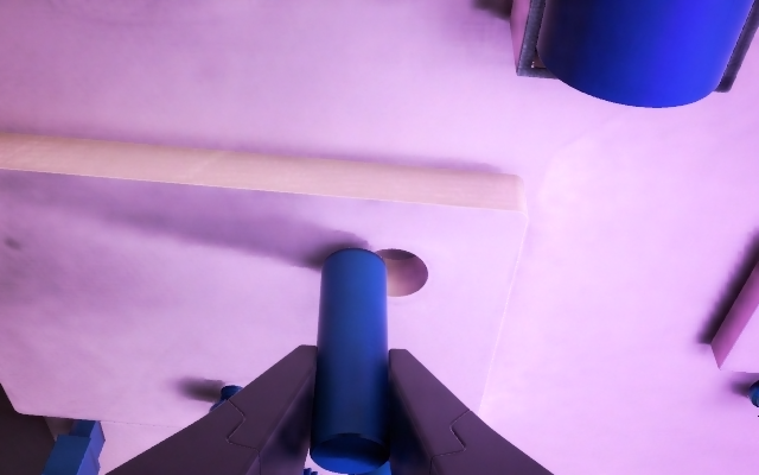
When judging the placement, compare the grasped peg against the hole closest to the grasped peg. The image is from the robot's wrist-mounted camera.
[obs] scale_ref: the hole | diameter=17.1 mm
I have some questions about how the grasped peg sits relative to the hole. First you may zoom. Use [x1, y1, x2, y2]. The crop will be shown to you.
[230, 155, 550, 475]
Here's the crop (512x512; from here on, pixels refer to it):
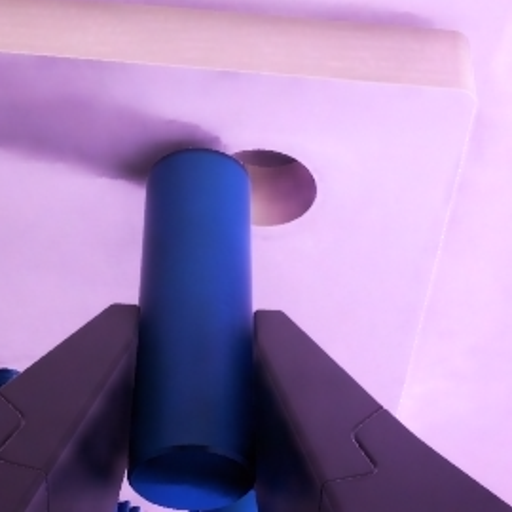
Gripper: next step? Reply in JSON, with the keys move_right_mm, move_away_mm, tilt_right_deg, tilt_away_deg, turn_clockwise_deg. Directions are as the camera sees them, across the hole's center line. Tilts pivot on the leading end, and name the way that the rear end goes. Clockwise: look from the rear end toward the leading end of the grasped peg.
{"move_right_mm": 9.8, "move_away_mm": 4.0, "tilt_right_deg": -5, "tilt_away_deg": -1, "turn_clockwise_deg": 0}
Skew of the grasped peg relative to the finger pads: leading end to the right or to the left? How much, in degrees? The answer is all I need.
left, 1.5 degrees
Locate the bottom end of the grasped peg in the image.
[198, 181]
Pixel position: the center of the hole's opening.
[261, 189]
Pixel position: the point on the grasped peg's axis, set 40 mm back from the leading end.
[193, 413]
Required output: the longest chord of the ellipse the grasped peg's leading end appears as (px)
104 px
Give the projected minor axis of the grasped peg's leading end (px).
71 px
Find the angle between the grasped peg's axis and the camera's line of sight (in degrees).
47.5 degrees
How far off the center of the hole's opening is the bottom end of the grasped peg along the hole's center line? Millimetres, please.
3.6 mm
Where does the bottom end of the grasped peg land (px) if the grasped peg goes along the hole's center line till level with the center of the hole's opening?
[200, 165]
